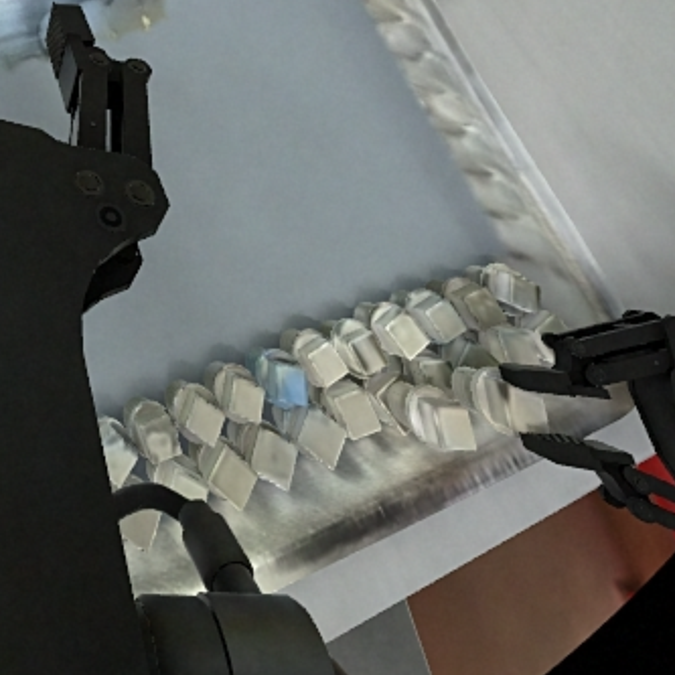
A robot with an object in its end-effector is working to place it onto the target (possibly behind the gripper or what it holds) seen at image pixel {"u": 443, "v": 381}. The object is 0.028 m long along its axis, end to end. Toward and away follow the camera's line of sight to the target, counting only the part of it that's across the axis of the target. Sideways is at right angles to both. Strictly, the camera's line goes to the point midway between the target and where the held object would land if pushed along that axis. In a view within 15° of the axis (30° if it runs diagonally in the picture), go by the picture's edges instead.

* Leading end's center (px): [468, 388]
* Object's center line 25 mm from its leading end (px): [519, 407]
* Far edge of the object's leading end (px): [488, 396]
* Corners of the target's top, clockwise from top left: [420, 362], [452, 360], [466, 401], [433, 403]
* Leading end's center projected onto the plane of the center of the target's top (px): [446, 379]
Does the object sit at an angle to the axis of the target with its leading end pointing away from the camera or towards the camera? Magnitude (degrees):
Away, 1°
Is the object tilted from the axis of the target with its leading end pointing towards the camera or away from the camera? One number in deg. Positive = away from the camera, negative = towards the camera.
1
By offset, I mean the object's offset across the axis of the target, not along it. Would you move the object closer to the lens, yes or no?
Yes
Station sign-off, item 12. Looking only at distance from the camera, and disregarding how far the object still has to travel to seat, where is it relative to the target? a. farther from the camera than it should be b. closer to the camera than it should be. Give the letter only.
a
